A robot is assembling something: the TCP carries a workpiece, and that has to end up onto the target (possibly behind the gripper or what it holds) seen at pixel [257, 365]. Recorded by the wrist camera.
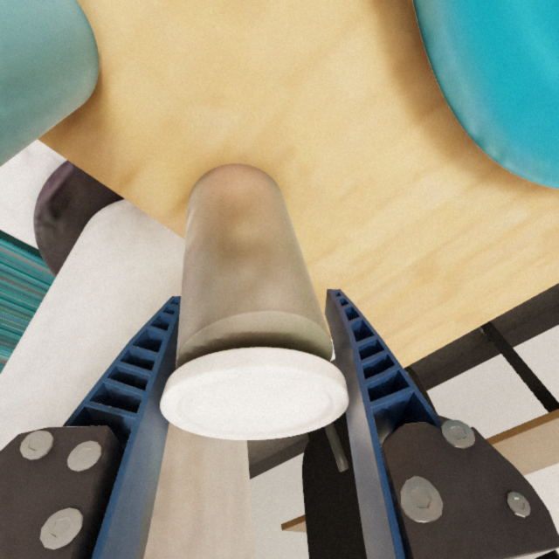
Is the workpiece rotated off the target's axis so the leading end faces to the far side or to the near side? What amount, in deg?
Near side, 6 deg

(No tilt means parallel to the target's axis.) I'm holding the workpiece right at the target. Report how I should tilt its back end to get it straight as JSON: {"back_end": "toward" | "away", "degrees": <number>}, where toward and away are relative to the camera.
{"back_end": "toward", "degrees": 6}

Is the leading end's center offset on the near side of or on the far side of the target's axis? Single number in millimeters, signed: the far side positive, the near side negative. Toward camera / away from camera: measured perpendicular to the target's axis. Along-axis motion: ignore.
2.0

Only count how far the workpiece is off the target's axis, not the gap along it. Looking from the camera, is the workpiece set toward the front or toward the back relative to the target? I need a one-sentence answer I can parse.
It is set toward the back.

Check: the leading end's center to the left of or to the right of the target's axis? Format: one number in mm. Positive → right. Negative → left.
-1.0

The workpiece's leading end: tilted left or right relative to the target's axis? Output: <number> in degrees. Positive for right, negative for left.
7

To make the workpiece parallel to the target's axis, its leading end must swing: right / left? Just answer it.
Left
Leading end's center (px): (256, 391)
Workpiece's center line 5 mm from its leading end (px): (256, 412)
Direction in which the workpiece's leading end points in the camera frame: [-0.04, -0.74, 0.67]
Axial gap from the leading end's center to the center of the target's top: 5.6 mm
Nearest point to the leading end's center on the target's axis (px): (260, 386)
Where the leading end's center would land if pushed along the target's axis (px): (254, 370)
